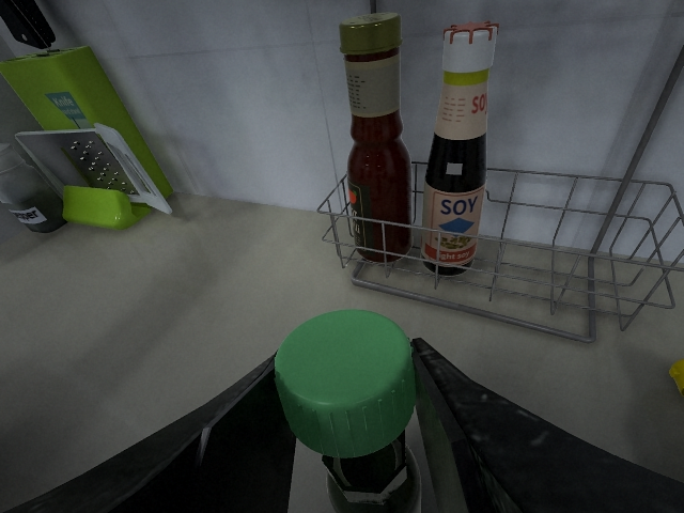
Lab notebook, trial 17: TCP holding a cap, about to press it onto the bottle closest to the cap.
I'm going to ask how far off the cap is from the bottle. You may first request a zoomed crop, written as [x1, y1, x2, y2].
[210, 213, 510, 513]
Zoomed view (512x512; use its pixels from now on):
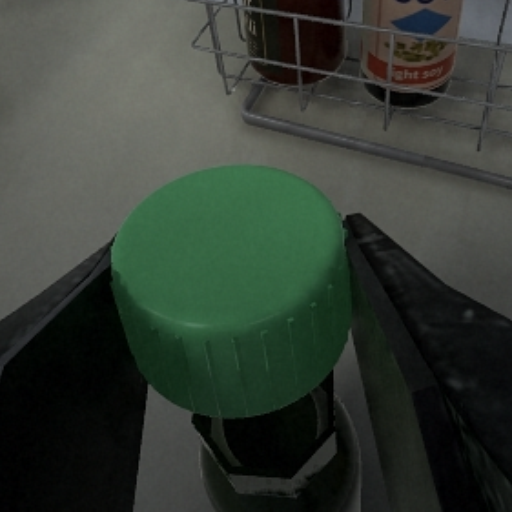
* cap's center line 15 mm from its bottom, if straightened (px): (226, 266)
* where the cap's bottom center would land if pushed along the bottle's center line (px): (261, 393)
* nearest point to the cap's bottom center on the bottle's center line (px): (241, 312)
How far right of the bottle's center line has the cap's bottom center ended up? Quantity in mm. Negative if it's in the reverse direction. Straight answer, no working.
-0.4
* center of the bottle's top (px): (263, 393)
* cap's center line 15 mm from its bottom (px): (227, 244)
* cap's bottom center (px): (239, 312)
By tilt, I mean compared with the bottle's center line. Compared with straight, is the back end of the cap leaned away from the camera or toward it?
Away from the camera
